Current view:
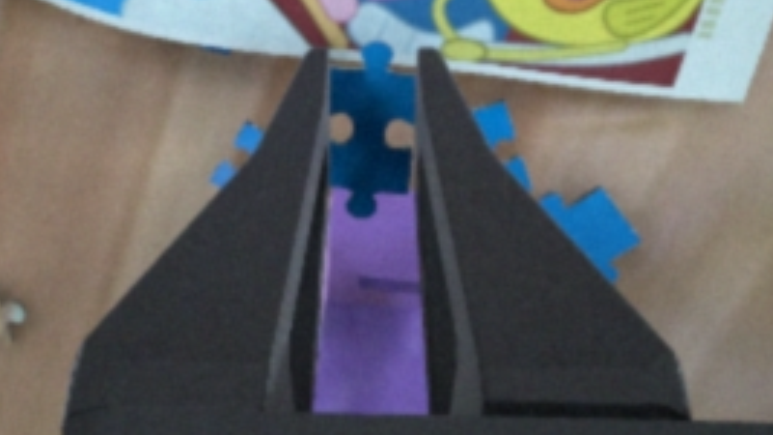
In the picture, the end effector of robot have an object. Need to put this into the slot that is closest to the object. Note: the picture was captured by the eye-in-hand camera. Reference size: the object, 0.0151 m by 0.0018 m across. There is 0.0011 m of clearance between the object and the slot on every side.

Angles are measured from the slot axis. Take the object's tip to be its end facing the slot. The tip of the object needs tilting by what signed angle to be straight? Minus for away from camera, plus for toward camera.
-8°
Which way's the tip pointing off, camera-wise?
Toward the camera.
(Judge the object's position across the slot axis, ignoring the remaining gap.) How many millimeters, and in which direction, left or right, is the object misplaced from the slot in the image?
9.8 mm, left
